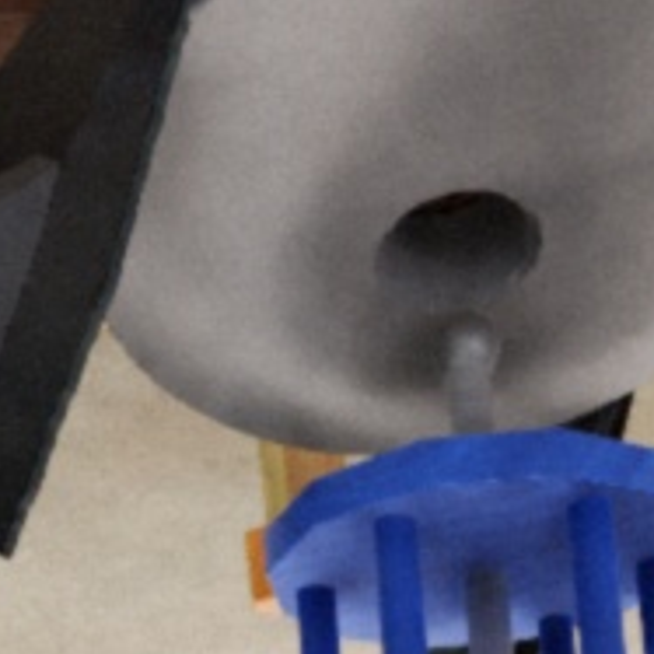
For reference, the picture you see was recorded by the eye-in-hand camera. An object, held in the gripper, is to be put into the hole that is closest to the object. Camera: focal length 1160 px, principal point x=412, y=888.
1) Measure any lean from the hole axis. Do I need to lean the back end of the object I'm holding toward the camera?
Yes.

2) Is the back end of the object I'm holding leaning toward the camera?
No.

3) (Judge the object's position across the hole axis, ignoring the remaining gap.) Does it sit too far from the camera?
Yes.

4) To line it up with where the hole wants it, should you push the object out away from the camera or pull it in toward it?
Pull in

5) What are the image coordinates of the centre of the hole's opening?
x=458, y=255

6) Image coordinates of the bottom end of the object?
x=462, y=316

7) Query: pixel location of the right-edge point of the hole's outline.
x=537, y=236

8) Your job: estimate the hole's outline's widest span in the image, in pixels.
160

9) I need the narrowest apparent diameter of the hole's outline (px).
109

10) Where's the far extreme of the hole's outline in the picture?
x=466, y=306

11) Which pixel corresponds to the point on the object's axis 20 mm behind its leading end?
x=476, y=478

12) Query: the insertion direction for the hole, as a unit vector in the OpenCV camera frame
[-0.14, -0.97, 0.18]

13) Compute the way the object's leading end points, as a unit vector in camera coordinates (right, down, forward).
[-0.08, -0.99, 0.11]

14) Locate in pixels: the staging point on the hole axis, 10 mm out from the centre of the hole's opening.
x=472, y=336

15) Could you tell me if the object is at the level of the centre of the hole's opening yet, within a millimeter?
Yes

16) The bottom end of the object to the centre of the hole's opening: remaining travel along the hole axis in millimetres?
0.7 mm

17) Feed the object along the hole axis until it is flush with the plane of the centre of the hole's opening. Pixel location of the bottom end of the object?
x=461, y=310
